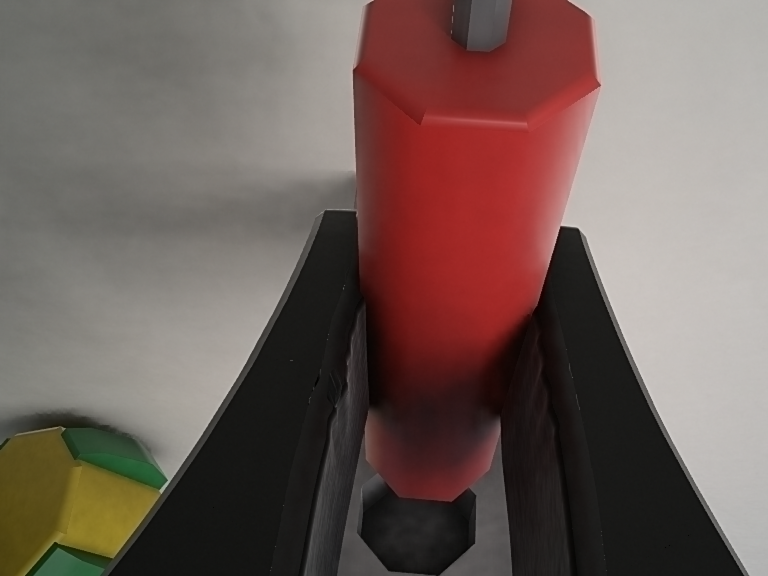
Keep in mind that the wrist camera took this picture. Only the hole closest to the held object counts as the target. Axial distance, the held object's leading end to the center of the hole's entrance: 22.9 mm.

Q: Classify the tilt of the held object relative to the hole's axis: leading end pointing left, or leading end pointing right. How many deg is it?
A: 0°
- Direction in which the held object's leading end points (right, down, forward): [0.00, 0.57, 0.82]

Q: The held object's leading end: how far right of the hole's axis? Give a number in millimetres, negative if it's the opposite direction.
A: 0
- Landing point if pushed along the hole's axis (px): (421, 497)

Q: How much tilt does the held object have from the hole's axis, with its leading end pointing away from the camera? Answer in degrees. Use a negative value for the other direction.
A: 0
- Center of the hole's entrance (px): (417, 513)

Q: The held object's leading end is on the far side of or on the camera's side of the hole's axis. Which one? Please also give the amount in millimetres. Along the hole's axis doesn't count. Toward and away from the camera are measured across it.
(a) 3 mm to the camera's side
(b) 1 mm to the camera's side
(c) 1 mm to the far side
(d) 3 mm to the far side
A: d
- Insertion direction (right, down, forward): [-0.01, 0.56, 0.83]
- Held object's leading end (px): (428, 443)
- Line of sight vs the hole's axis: 19°
